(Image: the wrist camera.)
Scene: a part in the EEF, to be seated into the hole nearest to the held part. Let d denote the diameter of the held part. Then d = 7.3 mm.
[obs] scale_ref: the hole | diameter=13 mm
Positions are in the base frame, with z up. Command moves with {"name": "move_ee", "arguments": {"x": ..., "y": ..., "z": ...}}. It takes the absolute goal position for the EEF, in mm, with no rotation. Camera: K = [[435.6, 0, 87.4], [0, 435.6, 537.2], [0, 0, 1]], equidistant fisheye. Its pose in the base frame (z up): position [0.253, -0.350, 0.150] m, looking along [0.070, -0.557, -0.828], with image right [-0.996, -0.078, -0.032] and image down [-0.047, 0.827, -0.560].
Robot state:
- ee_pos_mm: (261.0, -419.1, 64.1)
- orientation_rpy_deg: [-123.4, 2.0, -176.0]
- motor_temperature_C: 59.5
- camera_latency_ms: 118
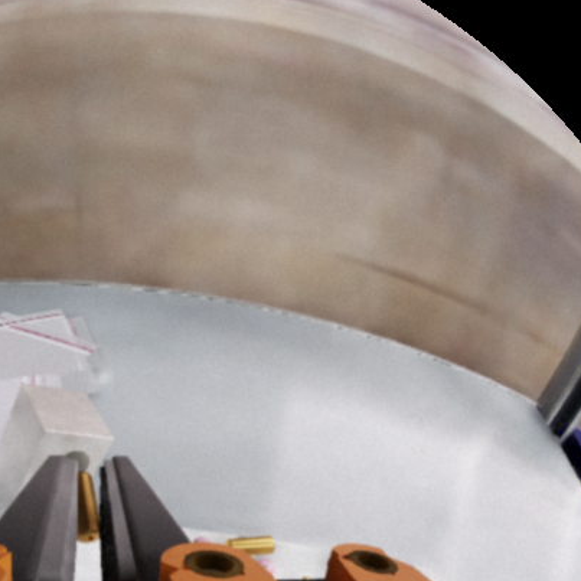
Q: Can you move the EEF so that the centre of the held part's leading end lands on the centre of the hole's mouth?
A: {"name": "move_ee", "arguments": {"x": 265.7, "y": -435.7, "z": 51.2}}
